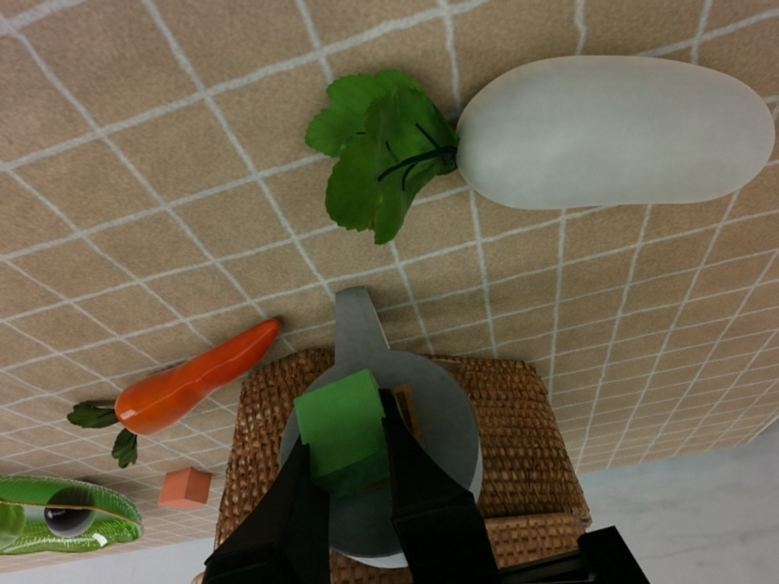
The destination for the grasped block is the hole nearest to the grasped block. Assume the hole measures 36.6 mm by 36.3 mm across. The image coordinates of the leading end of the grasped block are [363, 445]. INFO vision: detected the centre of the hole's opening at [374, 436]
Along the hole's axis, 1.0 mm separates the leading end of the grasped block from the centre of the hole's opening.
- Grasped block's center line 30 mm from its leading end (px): [344, 423]
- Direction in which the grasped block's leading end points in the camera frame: [0.21, 0.60, 0.78]
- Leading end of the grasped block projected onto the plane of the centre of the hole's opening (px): [364, 446]
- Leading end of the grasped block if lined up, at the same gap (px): [374, 436]
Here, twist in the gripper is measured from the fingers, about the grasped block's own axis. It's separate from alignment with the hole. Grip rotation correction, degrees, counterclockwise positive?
-8°
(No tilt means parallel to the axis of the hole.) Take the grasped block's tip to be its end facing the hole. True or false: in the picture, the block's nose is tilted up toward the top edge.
True
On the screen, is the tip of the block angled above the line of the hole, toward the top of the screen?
Yes
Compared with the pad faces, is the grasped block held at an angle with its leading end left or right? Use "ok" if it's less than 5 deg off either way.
ok
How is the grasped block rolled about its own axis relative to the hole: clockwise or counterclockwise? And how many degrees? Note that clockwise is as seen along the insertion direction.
Counterclockwise, 8 deg
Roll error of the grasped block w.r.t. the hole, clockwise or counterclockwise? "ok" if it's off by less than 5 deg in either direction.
Counterclockwise
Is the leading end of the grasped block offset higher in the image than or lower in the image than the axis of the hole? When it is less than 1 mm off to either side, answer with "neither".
Lower
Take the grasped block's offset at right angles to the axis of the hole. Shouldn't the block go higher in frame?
Yes
